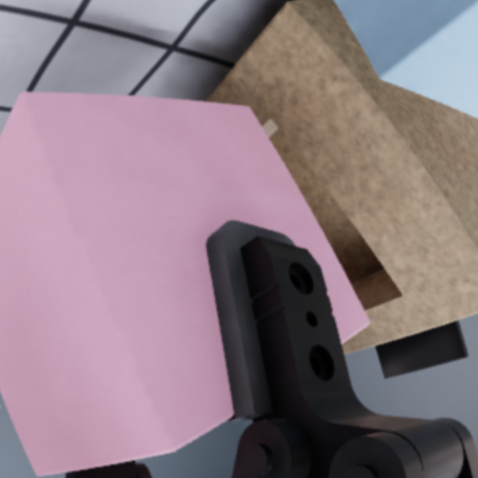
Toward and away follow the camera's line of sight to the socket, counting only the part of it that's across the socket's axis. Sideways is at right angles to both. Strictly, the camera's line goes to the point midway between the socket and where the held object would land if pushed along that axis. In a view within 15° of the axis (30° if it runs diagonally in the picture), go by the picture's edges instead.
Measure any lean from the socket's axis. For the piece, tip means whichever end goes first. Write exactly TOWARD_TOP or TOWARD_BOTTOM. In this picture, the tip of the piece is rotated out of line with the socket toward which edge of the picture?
TOWARD_BOTTOM
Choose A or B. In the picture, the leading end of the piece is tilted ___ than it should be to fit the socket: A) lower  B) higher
A
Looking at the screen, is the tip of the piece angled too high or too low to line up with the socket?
Too low
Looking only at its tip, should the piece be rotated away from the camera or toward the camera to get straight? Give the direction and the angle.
Toward the camera, 14°
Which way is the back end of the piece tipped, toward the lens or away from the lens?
Toward the lens
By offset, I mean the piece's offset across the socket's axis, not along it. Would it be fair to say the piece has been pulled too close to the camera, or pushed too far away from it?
pulled
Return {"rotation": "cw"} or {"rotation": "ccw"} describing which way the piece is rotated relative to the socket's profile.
{"rotation": "ccw"}
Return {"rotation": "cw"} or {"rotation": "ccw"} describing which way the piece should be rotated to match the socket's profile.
{"rotation": "cw"}
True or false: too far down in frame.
False
